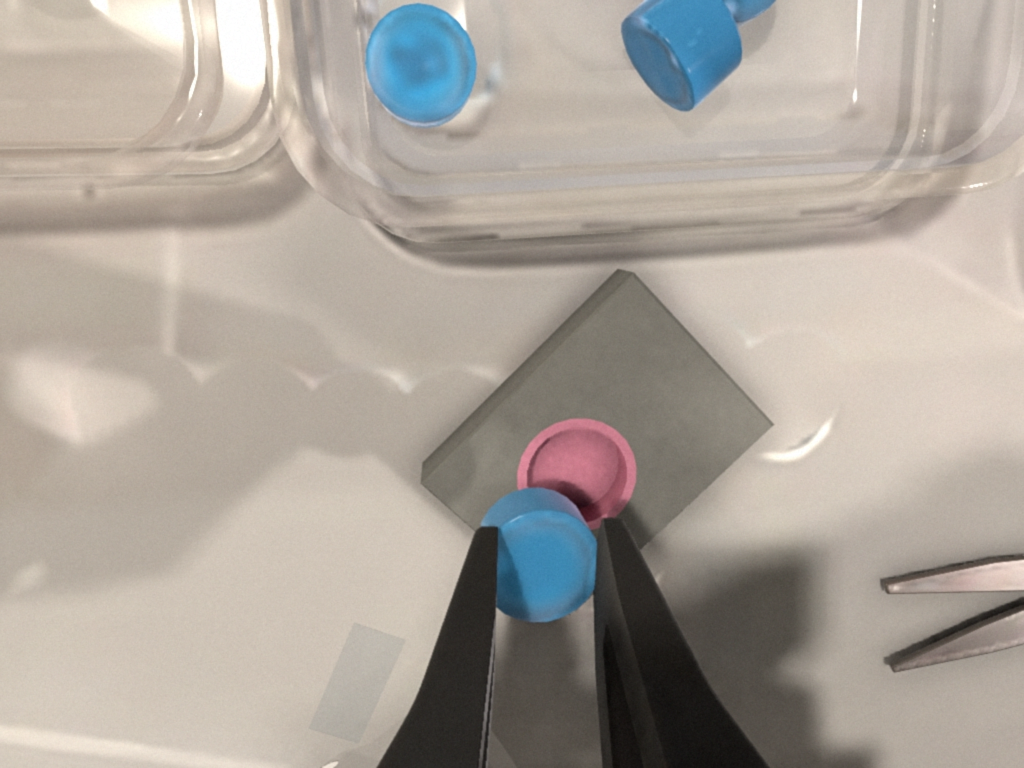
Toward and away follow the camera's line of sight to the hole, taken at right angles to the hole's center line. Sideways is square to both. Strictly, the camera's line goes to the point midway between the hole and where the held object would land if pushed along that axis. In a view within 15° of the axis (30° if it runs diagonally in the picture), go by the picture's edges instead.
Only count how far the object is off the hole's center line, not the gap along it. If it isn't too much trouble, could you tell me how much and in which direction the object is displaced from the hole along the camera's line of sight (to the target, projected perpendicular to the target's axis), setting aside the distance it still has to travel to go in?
0.9 mm away from the camera
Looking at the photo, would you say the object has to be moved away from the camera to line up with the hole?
No
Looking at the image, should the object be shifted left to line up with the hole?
No
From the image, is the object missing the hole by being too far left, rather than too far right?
Yes
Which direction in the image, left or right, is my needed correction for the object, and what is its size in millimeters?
Right, 12.1 mm
